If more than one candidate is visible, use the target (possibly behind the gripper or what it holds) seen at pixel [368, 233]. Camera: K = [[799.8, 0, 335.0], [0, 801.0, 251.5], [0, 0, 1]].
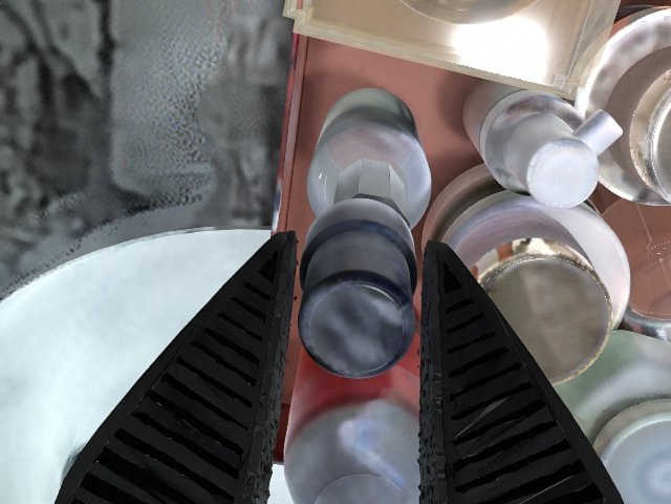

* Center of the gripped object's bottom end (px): (359, 250)
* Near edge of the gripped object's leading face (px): (360, 198)
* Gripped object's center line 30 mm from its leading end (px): (356, 315)
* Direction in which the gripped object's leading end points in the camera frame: [0.04, -0.34, 0.94]
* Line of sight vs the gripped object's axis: 20°
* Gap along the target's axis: 2.6 mm
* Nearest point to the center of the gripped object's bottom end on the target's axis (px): (368, 237)
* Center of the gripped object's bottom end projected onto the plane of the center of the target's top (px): (359, 246)

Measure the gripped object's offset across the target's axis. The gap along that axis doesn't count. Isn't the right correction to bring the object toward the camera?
Yes

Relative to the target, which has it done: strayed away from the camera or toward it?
away

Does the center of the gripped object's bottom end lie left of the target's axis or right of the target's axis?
Left

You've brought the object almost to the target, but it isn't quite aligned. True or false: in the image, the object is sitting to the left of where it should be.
True
